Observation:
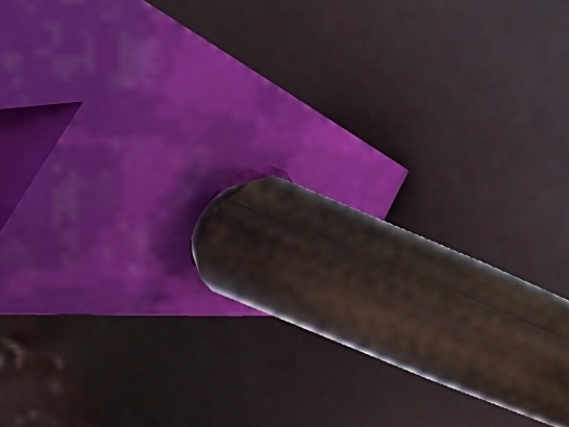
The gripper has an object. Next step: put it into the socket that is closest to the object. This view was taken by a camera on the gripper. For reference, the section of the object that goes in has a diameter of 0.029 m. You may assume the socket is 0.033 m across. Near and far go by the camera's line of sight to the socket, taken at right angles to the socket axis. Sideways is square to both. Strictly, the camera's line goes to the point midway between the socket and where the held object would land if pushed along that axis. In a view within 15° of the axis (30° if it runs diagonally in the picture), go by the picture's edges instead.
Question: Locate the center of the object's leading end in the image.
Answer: (228, 223)

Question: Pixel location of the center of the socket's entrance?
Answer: (248, 223)

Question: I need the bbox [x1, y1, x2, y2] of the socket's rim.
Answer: [189, 165, 295, 280]

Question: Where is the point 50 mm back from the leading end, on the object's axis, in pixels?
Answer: (425, 305)

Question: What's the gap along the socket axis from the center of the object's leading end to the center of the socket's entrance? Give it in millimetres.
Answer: 8.7 mm

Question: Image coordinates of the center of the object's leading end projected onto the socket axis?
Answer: (275, 236)

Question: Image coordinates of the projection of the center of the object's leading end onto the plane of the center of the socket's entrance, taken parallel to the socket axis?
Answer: (198, 209)

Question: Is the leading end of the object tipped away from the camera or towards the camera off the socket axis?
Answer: Towards

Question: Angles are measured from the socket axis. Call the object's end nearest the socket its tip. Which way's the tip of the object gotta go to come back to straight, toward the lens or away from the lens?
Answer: Away

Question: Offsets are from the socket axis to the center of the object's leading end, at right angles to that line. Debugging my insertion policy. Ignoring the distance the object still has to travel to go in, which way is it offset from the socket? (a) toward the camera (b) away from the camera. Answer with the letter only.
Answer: a

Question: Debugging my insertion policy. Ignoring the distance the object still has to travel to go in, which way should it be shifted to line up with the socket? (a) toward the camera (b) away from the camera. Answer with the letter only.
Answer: b

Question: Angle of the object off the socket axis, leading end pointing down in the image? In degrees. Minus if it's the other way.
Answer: 2

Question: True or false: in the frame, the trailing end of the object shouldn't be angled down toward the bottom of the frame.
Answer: False
